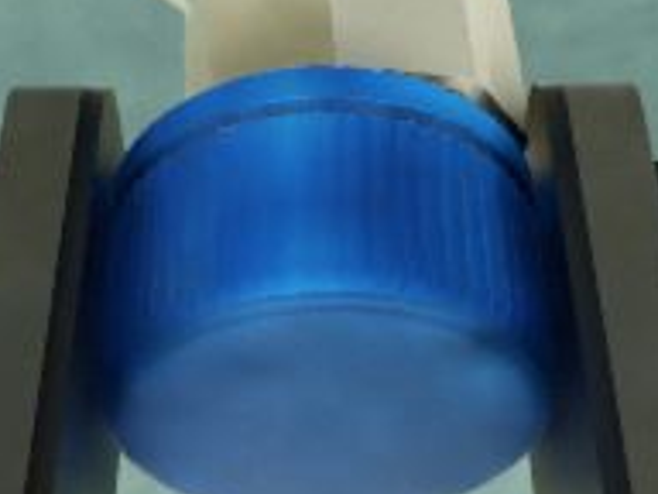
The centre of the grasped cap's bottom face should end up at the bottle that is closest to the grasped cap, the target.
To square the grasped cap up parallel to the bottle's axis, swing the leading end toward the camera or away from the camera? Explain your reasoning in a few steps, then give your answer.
If it were straight, the grasped cap would be seen about 58° from end-on
It's seen about 51° from end-on
Its tail end leans 58 - 51 = 7° toward the camera, so its leading end points away from the camera
Final answer: toward

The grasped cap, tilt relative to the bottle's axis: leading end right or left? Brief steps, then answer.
Leading end at [322, 212]
10 mm back along its center line: [325, 326]
If it were straight, that would be at [333, 334]
The difference has a component of 7.4 px left
At about 14.57 px/mm, that's 7.4 / 14.57 = 0.5 mm
Its tail end leans asin(0.5 / 10) = 3° that way, so its leading end points right
Final answer: right
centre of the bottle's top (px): [359, 170]
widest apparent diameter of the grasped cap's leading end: 425 px
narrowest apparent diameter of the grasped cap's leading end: 267 px
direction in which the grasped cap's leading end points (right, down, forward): [-0.01, -0.79, 0.62]
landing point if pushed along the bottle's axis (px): [319, 183]
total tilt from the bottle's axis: 8 degrees
